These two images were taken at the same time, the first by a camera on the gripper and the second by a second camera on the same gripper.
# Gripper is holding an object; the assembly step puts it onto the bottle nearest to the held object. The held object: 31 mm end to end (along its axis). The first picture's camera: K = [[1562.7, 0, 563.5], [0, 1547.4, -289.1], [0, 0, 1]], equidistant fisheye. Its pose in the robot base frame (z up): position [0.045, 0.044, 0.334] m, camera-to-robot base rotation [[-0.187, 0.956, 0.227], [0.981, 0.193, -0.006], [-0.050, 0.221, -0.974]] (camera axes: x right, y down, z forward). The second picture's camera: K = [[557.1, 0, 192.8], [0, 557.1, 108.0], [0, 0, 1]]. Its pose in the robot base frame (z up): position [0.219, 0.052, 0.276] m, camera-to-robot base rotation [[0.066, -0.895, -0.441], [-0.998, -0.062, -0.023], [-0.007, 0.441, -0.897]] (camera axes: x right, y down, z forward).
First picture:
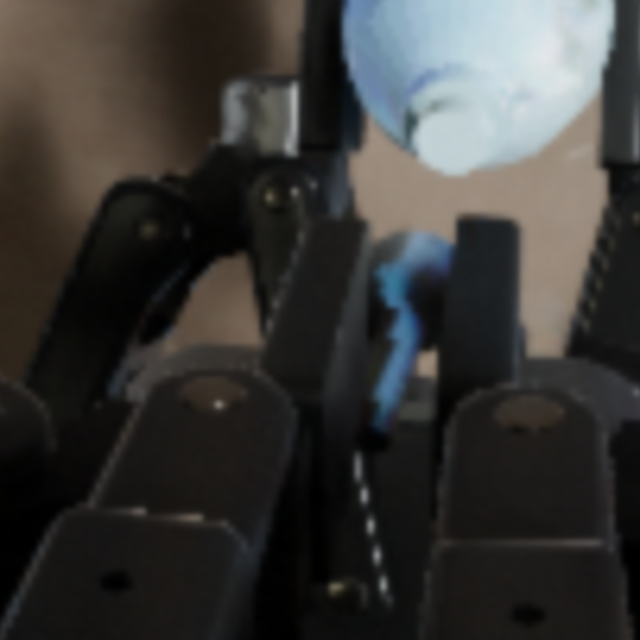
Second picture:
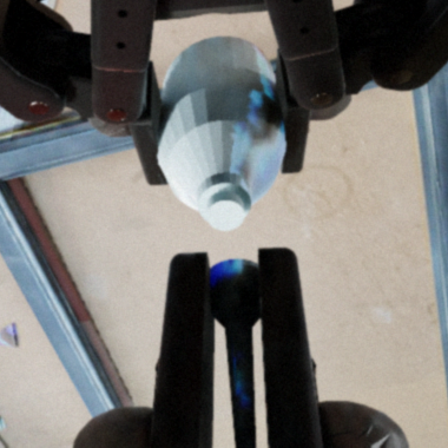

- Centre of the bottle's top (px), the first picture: (451, 142)
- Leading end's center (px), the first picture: (413, 284)
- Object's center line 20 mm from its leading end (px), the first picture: (388, 374)
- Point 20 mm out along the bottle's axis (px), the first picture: (430, 228)
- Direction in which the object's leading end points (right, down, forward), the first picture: [0.03, -0.09, 1.00]
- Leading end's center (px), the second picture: (235, 281)
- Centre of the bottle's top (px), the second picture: (225, 215)
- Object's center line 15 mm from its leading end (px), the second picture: (240, 353)
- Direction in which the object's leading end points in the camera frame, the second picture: [0.01, -0.56, 0.83]
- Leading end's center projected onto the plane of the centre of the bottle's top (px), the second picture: (228, 202)
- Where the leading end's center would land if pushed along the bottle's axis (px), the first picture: (442, 169)

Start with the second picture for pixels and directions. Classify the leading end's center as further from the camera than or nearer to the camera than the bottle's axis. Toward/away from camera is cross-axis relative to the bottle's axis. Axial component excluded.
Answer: Nearer

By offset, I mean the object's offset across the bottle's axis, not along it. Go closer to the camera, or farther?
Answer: Farther.

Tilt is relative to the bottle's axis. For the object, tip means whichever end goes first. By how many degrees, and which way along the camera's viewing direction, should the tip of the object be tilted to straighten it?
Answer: 7.7° away from the camera

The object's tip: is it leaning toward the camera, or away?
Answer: toward

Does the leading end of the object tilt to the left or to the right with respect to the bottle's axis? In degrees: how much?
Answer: 0.6° right

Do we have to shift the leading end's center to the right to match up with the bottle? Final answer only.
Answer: No

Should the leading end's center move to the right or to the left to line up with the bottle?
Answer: Left
